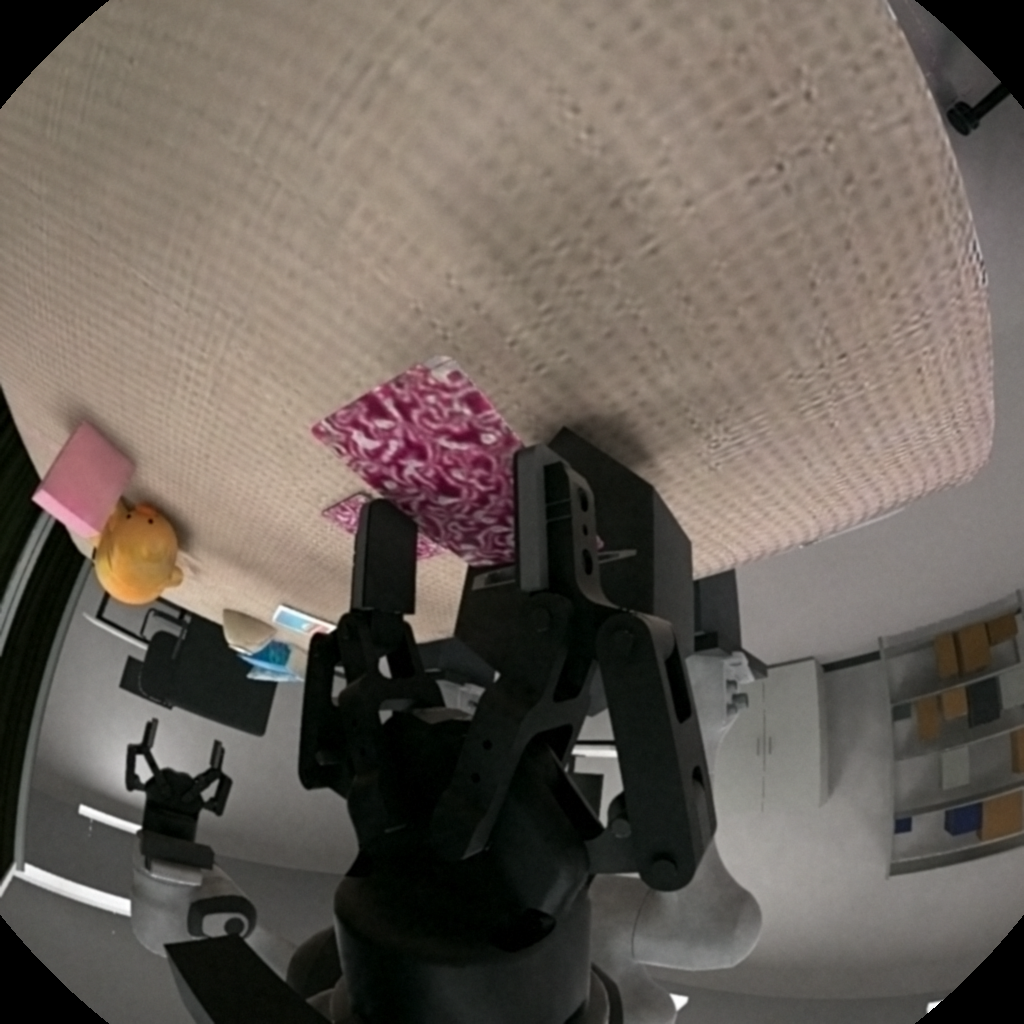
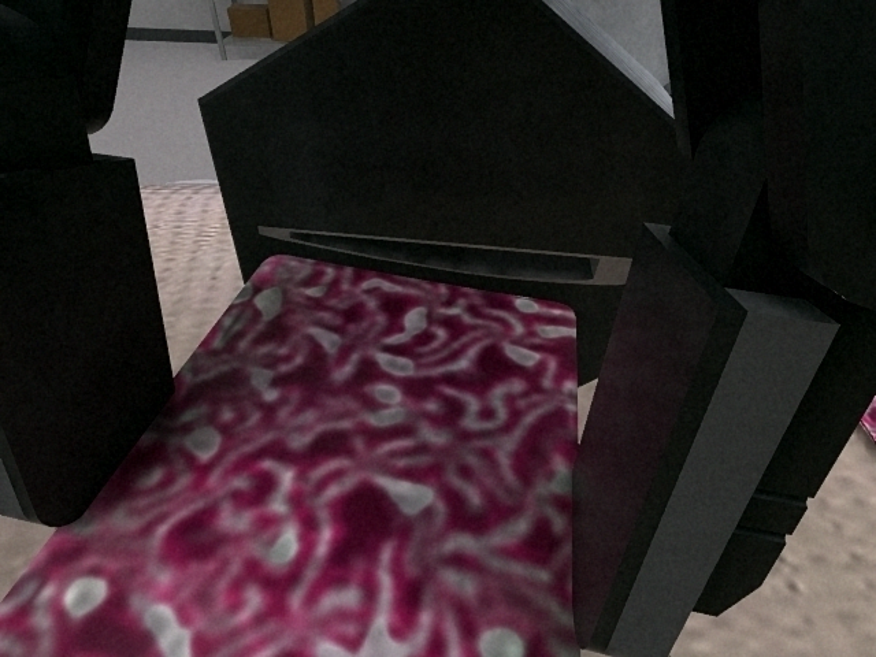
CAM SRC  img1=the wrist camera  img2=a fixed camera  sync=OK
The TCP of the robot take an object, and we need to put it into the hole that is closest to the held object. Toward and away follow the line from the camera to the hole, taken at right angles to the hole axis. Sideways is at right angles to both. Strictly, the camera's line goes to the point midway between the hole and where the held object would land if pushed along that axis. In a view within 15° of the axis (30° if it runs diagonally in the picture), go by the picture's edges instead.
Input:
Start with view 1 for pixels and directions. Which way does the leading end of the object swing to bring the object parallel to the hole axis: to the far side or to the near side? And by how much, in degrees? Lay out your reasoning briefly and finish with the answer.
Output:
If it were straight, the object would be seen about 45° from end-on
It's seen about 44° from end-on
Its tail end leans 45 - 44 = 1° to the near side, so its leading end points to the far side
Answer: Near side, 1°
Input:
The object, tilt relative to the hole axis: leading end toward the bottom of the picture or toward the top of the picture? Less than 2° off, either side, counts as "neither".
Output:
Down
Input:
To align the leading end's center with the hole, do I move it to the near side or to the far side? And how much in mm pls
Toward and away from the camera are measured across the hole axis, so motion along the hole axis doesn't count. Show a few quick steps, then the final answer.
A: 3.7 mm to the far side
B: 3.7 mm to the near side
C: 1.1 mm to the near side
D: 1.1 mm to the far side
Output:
View 1: leading end at (534, 558), hole at (546, 566)
View 2: leading end at (418, 279), hole at (439, 257)
Let g be the gap along the axis, d the offset away from view 1's camera, and s the offset downward in view 1
s ≈ 0.3 mm
In view 1 it looks 5.4 mm out along the axis: 0.68 g + 0.73 d = 5.4
In view 2 it looks -3.0 mm across the axis (right is positive): 0.86 d + 0.51 s = -3.0
Solving: g = 11.9 mm, d = -3.7 mm
Answer: A
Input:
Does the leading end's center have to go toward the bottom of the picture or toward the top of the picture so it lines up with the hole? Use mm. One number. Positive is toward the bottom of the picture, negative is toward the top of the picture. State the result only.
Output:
-0.3
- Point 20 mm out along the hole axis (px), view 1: (516, 543)
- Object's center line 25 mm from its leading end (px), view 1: (496, 522)
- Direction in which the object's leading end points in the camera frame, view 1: [0.54, 0.55, 0.64]
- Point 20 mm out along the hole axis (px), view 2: (425, 319)
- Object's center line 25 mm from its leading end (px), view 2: (381, 380)
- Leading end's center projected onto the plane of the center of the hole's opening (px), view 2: (427, 245)
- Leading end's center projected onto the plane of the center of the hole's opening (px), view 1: (551, 570)
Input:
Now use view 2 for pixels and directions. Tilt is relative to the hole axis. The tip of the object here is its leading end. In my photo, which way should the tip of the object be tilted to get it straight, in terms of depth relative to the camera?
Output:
Away from the camera
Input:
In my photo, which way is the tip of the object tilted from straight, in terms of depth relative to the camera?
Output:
Toward the camera
